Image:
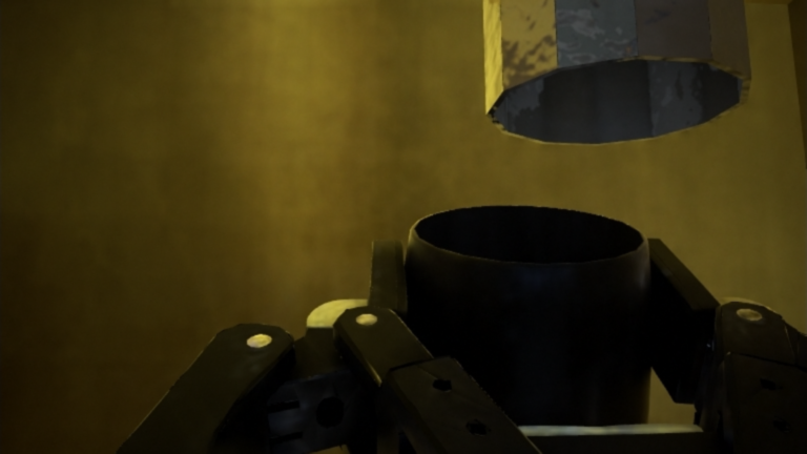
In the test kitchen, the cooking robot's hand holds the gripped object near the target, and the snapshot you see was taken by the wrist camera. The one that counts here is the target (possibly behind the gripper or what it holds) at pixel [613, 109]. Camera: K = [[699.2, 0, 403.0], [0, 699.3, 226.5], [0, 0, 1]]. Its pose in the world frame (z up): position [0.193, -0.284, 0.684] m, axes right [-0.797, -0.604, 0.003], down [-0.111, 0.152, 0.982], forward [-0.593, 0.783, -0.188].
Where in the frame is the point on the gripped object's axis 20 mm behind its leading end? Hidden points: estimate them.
(522, 314)
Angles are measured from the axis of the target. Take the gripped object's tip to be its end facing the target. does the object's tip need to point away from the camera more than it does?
yes
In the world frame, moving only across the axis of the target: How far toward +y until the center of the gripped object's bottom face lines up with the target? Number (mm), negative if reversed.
-23
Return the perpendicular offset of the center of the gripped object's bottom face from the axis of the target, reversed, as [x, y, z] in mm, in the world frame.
[-1.3, -23.3, 0.0]
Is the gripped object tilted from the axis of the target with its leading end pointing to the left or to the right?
right
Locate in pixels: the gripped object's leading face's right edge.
(648, 235)
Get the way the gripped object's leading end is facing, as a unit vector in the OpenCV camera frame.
[0.00, -0.97, -0.26]
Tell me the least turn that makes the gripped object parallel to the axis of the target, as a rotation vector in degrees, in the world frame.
[21, 16, 0]
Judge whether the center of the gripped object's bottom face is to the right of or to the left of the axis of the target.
left
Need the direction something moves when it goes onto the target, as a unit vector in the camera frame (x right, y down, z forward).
[0.00, -0.98, 0.19]
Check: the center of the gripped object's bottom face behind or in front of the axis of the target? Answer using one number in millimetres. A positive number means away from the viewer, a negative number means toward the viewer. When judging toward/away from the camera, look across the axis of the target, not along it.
+14
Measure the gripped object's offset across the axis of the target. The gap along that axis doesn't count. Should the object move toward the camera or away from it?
toward
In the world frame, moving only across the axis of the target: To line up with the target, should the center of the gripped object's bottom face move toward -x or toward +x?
-x
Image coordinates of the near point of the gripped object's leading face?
(512, 264)
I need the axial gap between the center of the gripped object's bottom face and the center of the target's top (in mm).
21
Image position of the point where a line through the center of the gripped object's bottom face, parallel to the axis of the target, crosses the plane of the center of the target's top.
(522, 137)
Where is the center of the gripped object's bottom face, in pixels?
(526, 229)
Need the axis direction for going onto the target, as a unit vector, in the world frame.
[0.00, 0.00, -1.00]
